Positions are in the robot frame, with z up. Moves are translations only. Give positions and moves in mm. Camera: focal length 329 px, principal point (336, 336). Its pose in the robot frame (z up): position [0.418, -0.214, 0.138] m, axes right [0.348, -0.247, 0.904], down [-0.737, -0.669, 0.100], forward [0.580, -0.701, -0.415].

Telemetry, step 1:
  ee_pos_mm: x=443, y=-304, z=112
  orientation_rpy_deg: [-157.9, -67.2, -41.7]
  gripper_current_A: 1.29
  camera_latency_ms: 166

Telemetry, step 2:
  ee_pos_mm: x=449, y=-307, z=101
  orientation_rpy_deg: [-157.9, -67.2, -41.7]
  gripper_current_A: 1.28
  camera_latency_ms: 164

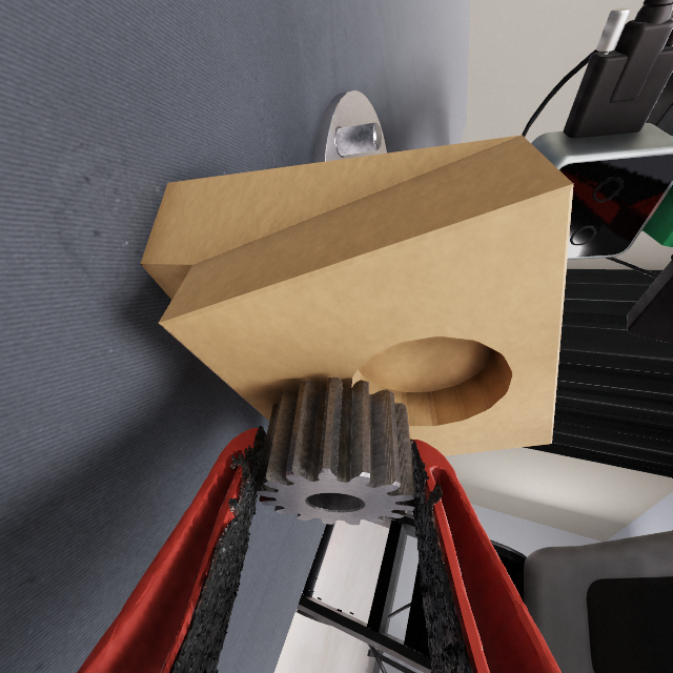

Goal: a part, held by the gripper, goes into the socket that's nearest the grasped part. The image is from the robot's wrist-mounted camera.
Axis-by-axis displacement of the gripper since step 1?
x=6, y=-3, z=-11
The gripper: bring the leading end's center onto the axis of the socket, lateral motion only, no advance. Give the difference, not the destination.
x=9, y=7, z=26
